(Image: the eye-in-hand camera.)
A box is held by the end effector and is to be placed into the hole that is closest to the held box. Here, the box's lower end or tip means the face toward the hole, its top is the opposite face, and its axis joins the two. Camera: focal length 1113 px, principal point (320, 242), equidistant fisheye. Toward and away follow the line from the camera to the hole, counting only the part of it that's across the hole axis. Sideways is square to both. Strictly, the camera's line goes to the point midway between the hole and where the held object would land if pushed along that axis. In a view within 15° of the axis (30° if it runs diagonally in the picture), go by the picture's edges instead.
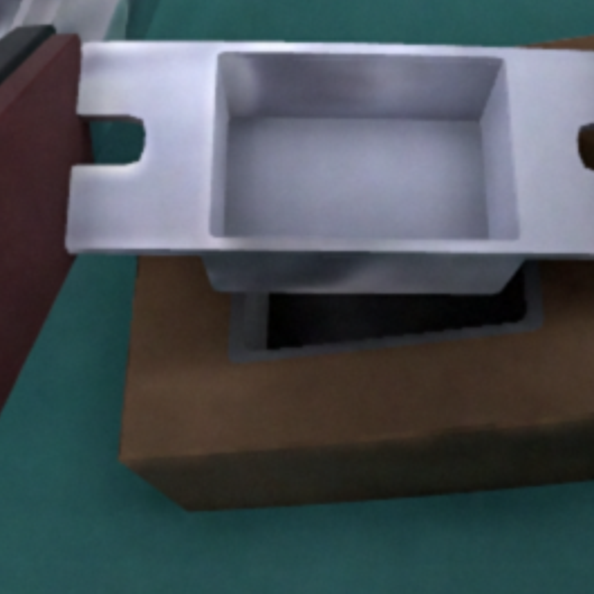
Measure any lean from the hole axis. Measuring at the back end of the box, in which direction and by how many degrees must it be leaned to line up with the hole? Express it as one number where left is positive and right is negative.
+14°
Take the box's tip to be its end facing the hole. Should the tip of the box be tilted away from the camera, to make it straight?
No
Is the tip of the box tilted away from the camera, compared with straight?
Yes
